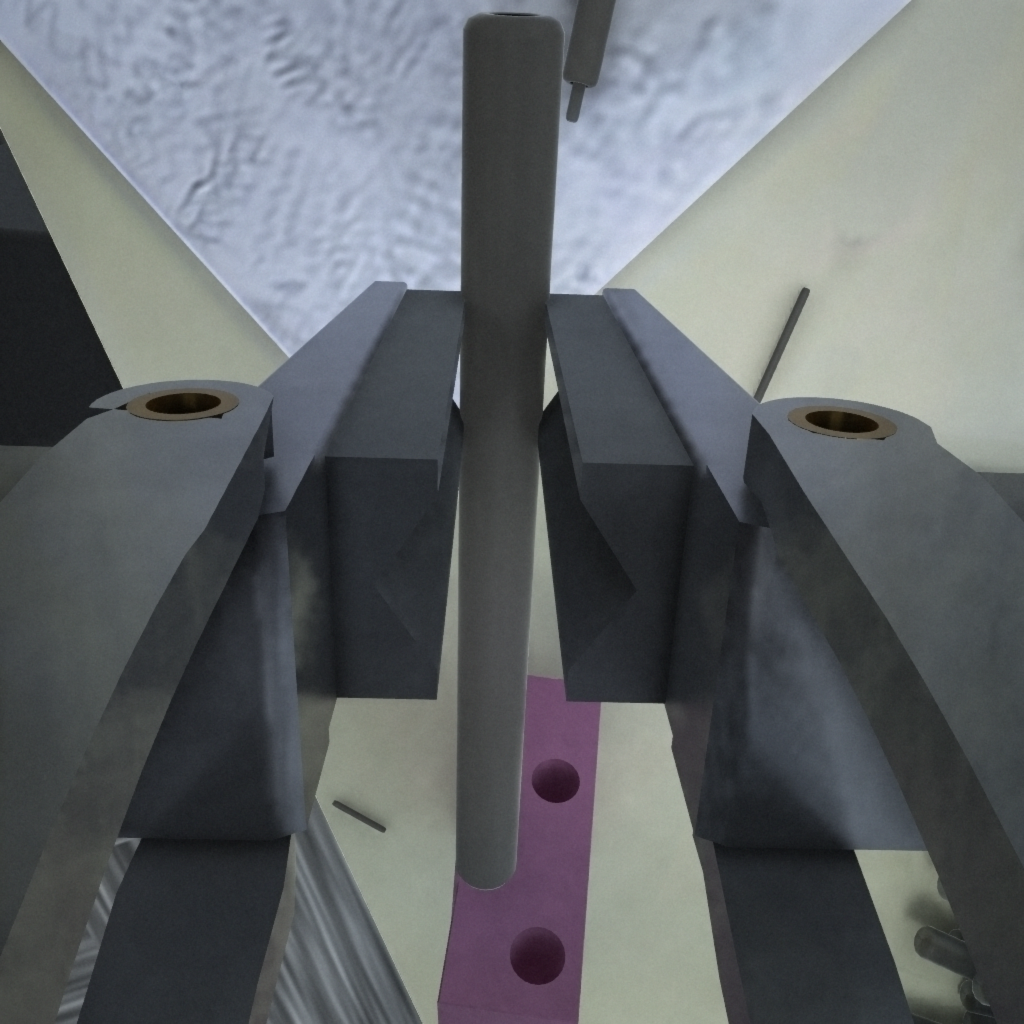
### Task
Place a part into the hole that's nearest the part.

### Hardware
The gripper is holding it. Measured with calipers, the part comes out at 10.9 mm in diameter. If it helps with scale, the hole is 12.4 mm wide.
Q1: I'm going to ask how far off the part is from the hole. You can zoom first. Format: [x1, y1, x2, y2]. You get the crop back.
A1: [270, 644, 650, 1024]
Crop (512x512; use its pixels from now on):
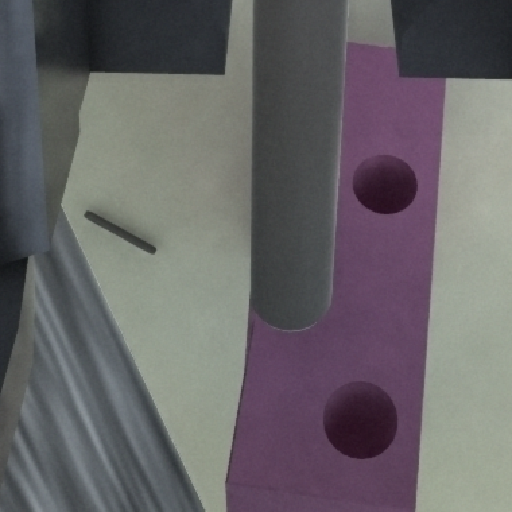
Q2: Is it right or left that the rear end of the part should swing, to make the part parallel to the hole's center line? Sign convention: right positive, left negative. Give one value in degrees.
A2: +1
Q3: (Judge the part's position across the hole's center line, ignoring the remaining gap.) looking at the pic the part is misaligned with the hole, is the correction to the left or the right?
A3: to the right
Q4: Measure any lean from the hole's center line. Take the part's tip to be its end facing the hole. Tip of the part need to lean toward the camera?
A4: No
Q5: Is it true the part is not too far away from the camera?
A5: Yes
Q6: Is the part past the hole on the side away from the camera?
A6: No
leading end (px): [290, 302]
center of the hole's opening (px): [360, 419]
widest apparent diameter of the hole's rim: 79 px
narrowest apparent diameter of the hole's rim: 74 px
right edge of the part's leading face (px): [330, 306]
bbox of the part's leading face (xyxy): [250, 269, 331, 337]
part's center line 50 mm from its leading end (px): [300, 15]
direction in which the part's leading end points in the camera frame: [-0.04, 0.86, 0.52]
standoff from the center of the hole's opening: 52.2 mm
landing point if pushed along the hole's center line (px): [285, 438]
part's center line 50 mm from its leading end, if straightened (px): [299, 102]
